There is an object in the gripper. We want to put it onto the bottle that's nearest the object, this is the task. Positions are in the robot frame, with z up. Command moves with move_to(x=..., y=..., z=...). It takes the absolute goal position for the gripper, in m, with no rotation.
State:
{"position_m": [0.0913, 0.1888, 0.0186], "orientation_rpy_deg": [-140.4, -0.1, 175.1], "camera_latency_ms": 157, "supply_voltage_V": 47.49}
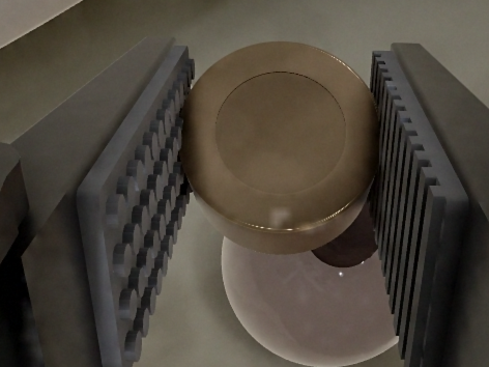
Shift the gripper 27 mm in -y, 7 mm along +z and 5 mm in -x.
move_to(x=0.0863, y=0.1618, z=0.0256)
